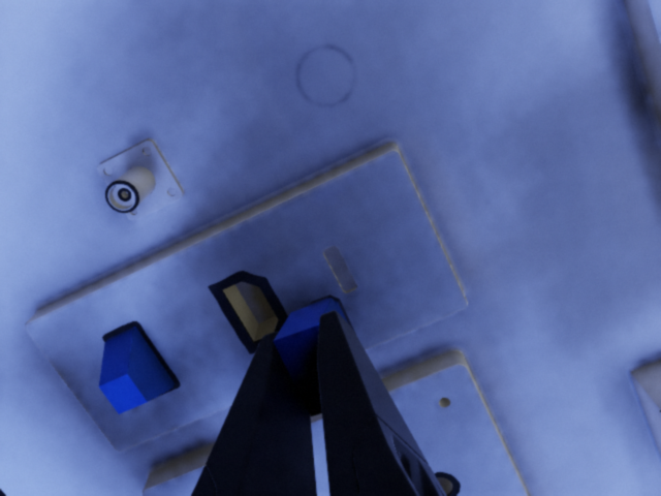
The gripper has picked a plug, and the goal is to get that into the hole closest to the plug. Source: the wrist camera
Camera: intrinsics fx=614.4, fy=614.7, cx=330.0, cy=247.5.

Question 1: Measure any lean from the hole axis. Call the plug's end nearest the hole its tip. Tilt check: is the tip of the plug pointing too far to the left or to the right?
right

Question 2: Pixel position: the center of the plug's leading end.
[336, 323]

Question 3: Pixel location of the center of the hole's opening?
[252, 311]

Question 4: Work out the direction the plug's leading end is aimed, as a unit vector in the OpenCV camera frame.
[0.20, -0.31, 0.93]

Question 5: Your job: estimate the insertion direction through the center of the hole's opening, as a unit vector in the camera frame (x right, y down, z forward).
[0.01, -0.36, 0.93]

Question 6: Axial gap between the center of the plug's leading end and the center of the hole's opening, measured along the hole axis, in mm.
4.4 mm

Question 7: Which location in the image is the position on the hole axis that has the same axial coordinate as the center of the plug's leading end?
[250, 319]

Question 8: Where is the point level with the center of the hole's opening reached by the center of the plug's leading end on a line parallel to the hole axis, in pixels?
[336, 316]
